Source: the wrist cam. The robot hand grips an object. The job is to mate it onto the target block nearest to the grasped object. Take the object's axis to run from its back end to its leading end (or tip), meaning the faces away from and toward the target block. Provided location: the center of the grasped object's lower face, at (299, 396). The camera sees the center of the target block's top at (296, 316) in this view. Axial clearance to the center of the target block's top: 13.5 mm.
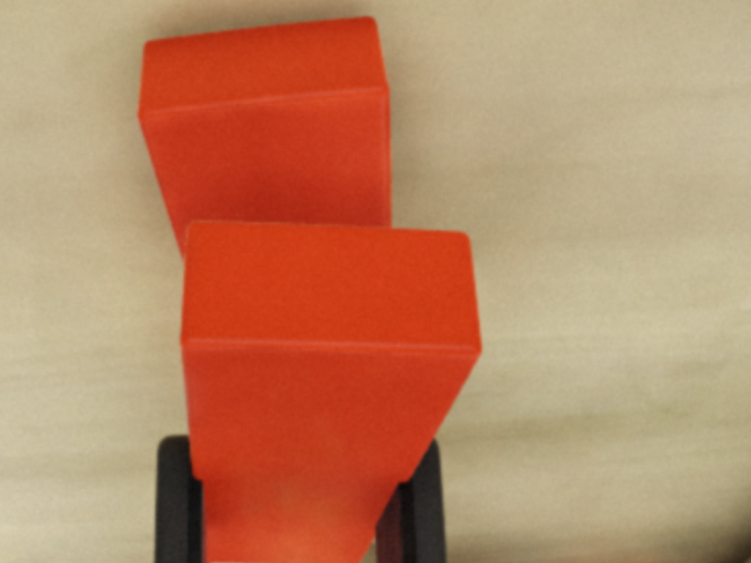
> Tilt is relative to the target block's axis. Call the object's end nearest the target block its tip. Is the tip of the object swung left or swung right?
It's swung right.

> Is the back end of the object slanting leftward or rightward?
It slants leftward.

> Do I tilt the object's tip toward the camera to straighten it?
No.

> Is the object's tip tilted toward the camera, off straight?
Yes.

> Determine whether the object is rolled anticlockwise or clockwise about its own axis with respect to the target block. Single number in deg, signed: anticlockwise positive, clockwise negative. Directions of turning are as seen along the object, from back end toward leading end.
-9

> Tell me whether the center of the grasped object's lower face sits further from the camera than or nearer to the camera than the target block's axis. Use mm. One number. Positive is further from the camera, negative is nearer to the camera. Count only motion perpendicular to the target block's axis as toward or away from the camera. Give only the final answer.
0.5

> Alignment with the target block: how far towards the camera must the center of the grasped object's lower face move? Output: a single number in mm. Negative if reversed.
0.5

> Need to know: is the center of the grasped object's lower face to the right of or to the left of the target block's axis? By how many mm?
0.2 mm left

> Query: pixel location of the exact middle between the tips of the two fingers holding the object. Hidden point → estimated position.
(294, 452)

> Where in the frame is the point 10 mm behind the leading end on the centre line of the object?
(299, 462)

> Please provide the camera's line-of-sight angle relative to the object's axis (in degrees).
66

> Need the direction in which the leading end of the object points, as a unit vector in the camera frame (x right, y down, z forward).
[0.02, -0.92, 0.40]

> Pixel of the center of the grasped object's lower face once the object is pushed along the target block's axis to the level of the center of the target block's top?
(295, 318)
